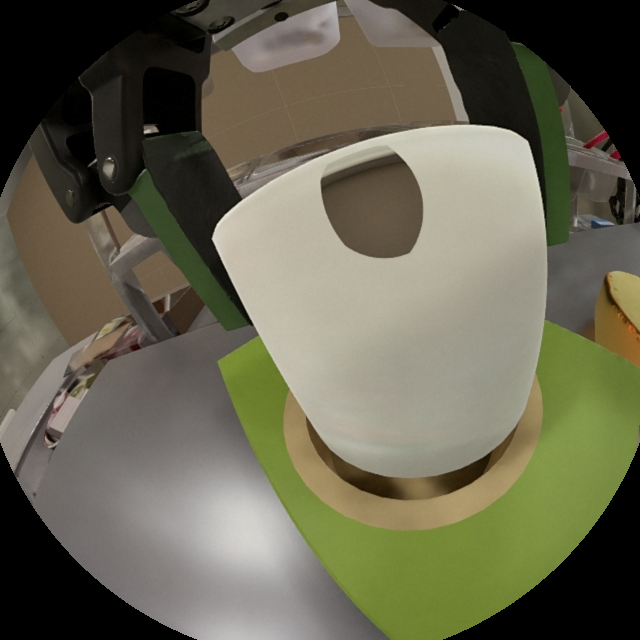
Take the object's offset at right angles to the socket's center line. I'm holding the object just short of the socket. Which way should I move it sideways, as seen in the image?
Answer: Left.
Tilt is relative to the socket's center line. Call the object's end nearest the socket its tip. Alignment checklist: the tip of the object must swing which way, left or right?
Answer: left
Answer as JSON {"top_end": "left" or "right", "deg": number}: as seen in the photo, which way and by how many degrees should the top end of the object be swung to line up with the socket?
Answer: {"top_end": "right", "deg": 6}
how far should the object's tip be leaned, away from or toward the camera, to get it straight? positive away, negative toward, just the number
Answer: +7°
